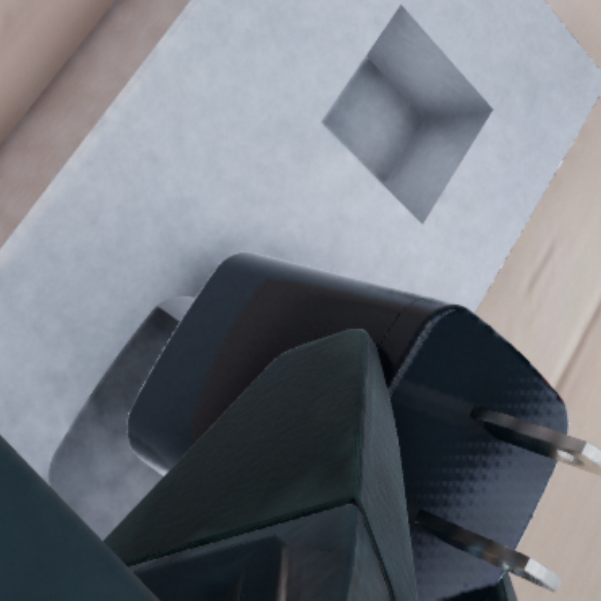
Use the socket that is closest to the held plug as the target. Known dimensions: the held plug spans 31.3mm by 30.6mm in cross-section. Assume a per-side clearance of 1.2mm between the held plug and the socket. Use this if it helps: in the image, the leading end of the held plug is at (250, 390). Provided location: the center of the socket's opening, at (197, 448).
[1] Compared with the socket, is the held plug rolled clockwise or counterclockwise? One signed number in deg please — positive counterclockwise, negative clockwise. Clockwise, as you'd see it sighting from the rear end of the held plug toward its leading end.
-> +5

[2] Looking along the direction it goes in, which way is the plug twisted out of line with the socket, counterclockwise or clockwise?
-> It's twisted 5° counterclockwise out of line.

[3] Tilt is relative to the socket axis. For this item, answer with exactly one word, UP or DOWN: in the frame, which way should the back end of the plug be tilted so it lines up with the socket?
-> UP

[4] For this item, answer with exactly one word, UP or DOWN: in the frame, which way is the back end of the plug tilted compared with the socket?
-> DOWN

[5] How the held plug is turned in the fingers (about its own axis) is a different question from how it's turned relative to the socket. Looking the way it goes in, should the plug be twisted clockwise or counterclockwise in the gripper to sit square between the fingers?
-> It should be twisted clockwise in the gripper.

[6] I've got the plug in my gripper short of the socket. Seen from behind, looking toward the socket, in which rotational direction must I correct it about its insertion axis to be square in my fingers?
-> Clockwise

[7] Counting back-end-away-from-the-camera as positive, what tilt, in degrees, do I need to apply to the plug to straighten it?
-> -9 degrees

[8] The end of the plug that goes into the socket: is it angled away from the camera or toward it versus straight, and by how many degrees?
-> Toward the camera, 9°

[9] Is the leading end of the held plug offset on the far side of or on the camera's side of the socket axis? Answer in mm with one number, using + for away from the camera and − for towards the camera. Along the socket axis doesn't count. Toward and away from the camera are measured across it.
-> +2.4

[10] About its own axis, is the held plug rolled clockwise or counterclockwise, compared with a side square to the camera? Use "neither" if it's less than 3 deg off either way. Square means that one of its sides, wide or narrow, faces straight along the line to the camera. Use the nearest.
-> Clockwise
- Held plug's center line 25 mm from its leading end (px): (378, 441)
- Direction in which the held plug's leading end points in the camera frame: [-0.67, -0.17, 0.72]
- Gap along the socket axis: 5.8 mm
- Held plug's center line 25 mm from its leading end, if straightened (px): (361, 410)
